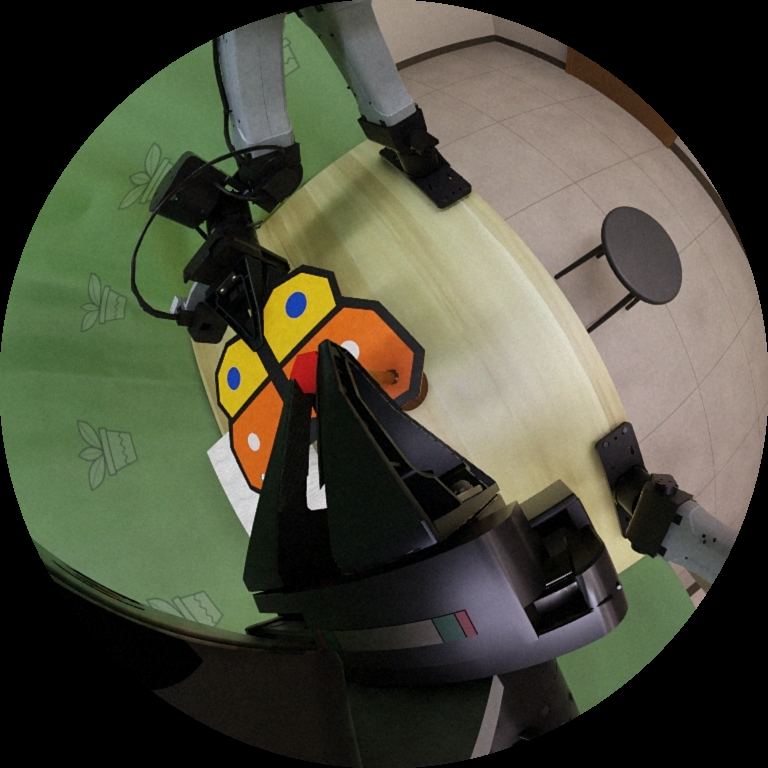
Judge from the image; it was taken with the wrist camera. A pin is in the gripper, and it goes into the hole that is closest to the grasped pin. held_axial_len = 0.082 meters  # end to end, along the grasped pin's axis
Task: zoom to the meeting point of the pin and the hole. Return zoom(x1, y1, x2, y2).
zoom(330, 320, 430, 420)
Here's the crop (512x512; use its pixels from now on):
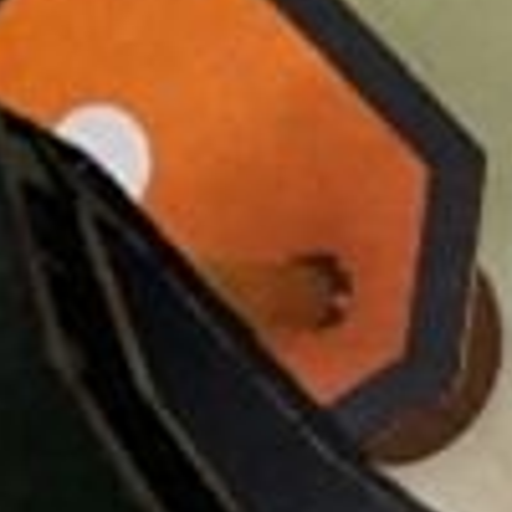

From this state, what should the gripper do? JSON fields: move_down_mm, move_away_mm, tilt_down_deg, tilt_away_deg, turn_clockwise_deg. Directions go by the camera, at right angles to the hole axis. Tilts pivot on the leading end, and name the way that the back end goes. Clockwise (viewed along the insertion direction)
{"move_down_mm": -0.5, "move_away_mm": -0.7, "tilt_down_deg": 2, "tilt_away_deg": -3, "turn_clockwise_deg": 0}

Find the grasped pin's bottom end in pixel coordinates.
[305, 297]

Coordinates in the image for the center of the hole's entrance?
[312, 293]

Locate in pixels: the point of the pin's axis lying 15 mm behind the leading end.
[256, 294]

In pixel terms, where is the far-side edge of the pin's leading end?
[275, 298]

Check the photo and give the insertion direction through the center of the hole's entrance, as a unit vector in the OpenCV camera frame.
[0.33, -0.03, 0.94]

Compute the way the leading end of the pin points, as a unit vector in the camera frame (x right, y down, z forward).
[0.39, 0.00, 0.92]

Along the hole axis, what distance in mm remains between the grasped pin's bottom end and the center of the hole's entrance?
1 mm

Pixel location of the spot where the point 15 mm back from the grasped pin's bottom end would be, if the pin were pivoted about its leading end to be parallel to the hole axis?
[264, 298]

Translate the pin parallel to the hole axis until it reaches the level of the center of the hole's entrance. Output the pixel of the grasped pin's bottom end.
[307, 297]
